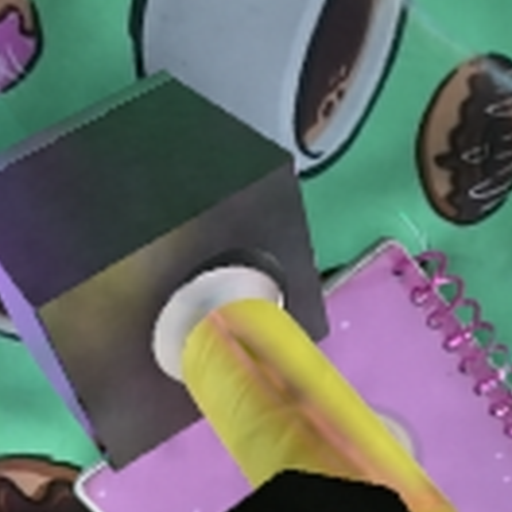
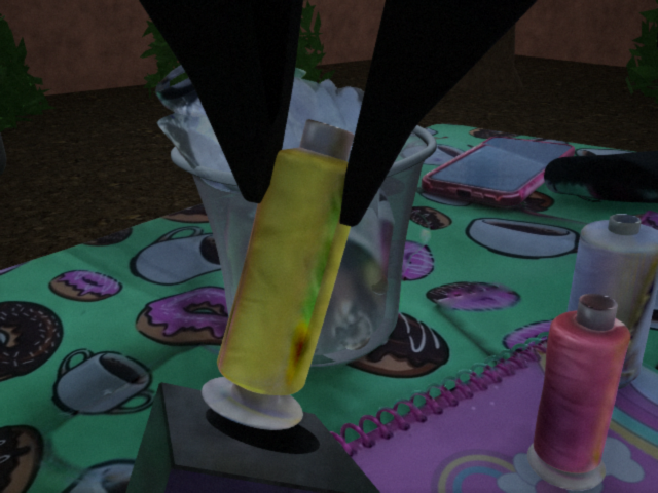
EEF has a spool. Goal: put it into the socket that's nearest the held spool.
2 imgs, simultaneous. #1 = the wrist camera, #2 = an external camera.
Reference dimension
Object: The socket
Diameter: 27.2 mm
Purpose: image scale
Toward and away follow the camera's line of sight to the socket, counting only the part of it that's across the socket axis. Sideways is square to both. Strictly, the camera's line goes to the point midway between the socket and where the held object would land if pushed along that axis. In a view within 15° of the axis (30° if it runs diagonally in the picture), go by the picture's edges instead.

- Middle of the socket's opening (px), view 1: (223, 318)
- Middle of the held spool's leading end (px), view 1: (218, 325)
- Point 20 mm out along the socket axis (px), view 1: (291, 382)
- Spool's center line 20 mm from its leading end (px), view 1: (272, 398)
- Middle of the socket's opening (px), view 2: (263, 428)
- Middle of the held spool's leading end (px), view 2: (252, 404)
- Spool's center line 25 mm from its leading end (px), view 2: (282, 298)
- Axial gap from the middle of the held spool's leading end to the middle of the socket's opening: 6 mm
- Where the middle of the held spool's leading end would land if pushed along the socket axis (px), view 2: (244, 429)
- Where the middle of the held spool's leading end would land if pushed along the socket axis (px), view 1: (199, 307)

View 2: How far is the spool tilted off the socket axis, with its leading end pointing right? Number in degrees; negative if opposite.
1

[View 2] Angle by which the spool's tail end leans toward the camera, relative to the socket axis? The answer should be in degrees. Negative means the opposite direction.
8

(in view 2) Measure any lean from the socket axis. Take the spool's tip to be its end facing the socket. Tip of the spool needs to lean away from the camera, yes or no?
No

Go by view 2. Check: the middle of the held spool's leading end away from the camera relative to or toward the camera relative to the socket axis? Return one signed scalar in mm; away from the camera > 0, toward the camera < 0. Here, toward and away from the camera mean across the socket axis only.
-5

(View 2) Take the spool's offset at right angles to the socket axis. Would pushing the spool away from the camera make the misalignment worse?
No
